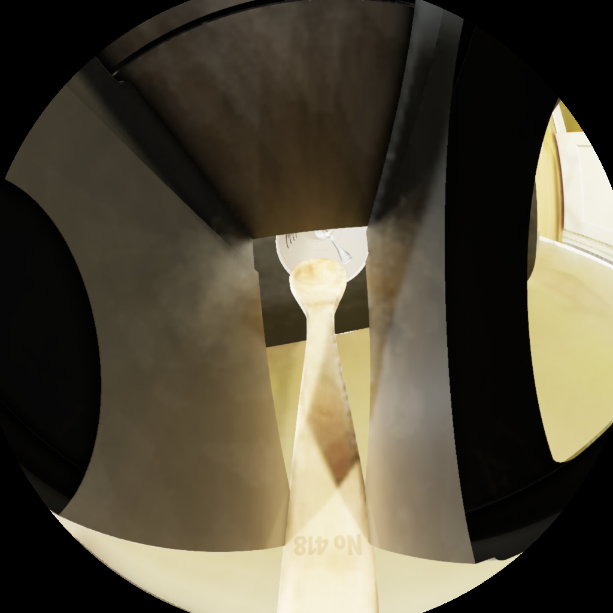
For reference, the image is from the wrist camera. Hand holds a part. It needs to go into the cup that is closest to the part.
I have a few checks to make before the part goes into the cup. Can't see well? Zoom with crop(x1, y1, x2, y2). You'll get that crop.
crop(230, 140, 420, 330)
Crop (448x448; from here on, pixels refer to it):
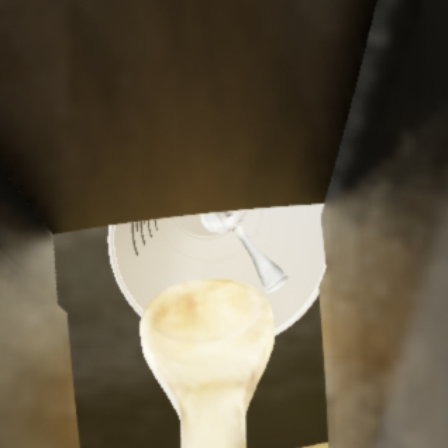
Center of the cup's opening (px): (223, 242)
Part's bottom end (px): (203, 285)
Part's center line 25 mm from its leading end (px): (204, 304)
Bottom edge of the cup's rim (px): (220, 345)
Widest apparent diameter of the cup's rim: 217 px
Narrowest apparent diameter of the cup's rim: 210 px
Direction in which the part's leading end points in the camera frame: [0.02, -0.46, 0.89]
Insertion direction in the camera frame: [0.01, -0.43, 0.90]
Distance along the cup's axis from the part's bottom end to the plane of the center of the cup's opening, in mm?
Can't tell exactly from nearly end-on: roughly 2 to 26 mm. A look from the side would settle it.
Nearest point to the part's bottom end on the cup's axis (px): (224, 246)
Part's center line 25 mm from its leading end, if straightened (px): (205, 302)
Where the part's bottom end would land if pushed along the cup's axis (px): (202, 280)
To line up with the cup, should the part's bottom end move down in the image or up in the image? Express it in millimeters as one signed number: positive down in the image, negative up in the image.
-16.8
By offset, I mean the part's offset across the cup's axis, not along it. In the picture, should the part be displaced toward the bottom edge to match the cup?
No
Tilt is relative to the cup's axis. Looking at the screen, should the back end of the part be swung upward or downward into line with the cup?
upward
